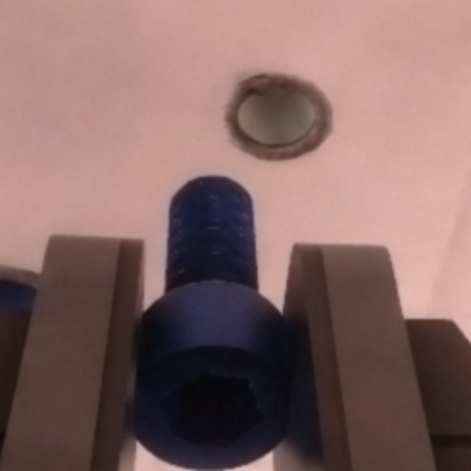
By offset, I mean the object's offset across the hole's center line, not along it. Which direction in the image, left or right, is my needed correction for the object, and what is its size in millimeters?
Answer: Right, 7 mm
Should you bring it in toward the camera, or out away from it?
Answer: Out away from it
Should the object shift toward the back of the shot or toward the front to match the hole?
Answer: Toward the back
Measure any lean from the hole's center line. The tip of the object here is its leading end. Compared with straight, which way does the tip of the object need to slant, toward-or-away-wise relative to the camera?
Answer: Toward the camera
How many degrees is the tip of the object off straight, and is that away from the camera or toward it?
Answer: 10.1°, away from the camera
